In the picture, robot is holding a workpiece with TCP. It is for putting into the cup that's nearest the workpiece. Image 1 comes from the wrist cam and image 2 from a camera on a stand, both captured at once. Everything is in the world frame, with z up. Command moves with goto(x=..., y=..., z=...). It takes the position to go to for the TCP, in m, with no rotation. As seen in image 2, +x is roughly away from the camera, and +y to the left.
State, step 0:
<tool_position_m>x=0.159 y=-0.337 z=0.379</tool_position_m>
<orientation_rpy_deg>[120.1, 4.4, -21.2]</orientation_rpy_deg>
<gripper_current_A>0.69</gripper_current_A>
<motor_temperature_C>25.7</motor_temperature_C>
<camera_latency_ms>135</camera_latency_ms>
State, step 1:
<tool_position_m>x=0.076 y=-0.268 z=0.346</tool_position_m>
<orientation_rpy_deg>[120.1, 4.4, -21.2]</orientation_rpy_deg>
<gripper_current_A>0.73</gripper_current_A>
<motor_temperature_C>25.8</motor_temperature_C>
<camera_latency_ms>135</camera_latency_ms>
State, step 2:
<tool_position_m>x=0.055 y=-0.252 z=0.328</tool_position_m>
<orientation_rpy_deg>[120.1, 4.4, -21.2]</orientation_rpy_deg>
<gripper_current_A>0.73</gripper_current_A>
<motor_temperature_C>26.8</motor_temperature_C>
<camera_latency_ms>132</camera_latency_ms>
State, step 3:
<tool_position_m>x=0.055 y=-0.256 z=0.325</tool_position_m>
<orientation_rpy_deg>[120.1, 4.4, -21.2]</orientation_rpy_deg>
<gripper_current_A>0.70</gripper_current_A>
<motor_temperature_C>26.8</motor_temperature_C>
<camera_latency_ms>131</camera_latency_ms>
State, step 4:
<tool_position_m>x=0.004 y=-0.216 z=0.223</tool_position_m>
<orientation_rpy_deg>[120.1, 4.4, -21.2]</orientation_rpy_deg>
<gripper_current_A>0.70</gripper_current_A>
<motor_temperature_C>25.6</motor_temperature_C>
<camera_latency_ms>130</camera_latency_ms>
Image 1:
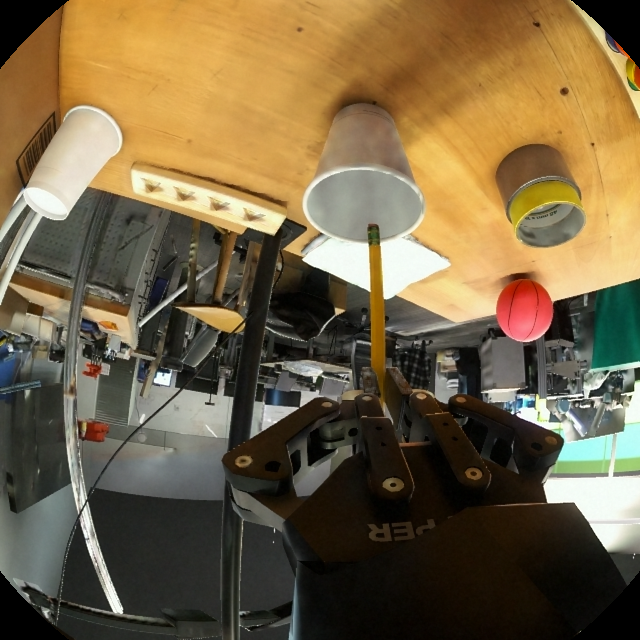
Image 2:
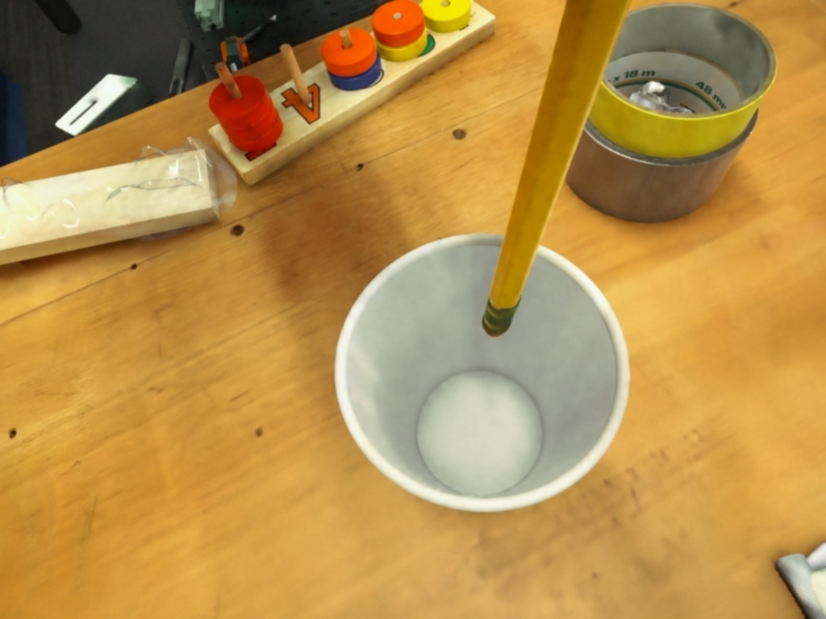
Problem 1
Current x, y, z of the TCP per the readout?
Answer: x=0.004 y=-0.216 z=0.223
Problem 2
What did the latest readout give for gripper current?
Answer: 0.70 A
